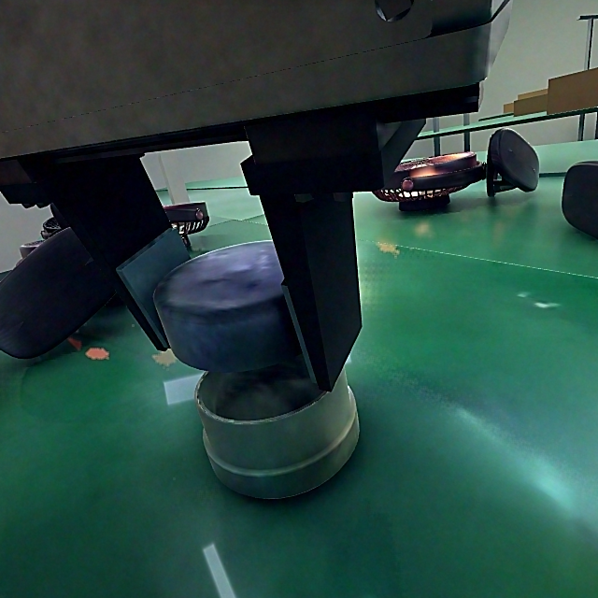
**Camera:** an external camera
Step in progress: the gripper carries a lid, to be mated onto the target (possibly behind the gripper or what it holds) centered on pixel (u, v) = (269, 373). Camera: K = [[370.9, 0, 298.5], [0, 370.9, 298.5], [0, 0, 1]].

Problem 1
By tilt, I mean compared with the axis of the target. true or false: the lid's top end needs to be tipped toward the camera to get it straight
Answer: false
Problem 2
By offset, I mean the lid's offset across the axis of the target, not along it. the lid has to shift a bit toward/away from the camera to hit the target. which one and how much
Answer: toward, 4.0 mm
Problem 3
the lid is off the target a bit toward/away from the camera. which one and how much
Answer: away, 4.0 mm
